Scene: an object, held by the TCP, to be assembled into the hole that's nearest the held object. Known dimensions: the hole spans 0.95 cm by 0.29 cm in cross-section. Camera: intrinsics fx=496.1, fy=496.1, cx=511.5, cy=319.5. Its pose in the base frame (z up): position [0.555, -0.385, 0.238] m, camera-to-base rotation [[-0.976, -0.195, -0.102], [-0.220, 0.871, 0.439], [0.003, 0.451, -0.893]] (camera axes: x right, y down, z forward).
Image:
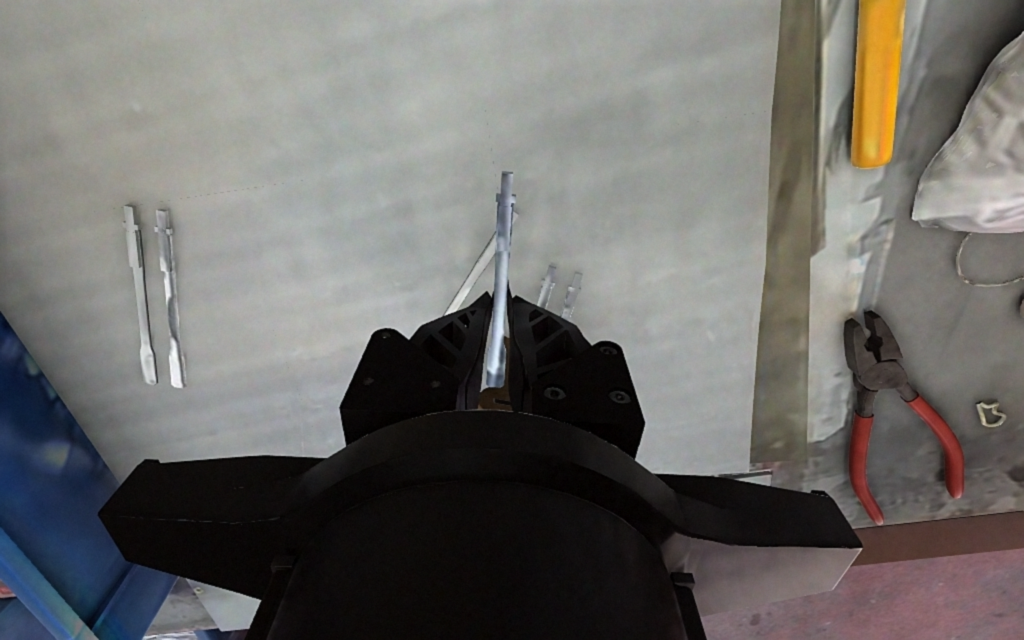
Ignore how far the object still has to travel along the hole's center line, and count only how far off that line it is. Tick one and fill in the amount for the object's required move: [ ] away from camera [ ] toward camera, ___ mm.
Toward camera, 4.3 mm
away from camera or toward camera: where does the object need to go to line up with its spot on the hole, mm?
toward camera, 4.3 mm
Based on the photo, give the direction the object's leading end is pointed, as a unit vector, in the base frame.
[-0.16, 0.98, -0.09]
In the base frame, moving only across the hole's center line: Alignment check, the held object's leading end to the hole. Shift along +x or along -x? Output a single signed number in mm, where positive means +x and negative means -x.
-5.6
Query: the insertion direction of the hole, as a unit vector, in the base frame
[0.00, 1.00, 0.00]
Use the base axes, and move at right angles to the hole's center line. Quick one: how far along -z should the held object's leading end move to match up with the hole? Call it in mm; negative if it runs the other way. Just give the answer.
-5.1
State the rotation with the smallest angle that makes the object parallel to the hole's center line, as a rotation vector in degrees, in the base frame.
[5, 0, -9]
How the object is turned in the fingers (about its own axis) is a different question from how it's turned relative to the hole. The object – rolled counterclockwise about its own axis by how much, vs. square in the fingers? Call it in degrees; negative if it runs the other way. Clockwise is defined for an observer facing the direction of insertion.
0
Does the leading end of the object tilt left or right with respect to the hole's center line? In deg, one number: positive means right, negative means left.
8
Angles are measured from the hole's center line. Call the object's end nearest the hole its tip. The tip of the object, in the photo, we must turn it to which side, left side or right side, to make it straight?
left
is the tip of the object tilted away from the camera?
yes
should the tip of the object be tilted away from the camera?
no
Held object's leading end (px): (495, 386)
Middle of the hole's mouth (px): (505, 402)
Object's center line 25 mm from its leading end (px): (497, 339)
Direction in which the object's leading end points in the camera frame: [-0.06, 0.85, 0.53]
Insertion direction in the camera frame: [-0.22, 0.87, 0.44]
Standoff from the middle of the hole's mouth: 3.6 mm
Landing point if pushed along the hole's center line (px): (493, 393)
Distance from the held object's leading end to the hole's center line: 7.5 mm
